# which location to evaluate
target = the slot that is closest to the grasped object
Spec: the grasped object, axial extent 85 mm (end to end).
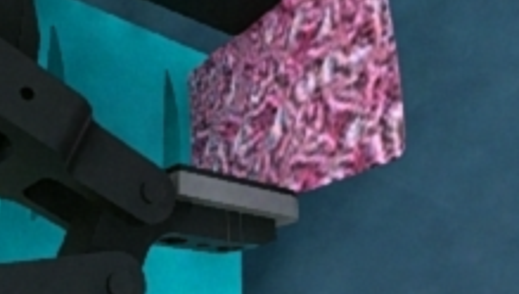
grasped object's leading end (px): (188, 151)
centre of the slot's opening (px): (171, 153)
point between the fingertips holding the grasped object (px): (257, 103)
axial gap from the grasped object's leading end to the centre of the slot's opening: 0.003 m
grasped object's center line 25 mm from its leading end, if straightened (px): (241, 128)

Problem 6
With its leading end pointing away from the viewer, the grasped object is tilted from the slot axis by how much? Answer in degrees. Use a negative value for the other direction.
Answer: 7.5

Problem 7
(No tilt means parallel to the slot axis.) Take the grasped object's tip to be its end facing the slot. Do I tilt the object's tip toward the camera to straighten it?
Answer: Yes.

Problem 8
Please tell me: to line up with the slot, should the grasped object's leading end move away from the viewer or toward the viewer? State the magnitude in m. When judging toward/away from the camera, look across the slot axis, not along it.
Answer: 0.004 m toward

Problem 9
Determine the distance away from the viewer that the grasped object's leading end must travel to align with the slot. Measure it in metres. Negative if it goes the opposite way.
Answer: -0.004
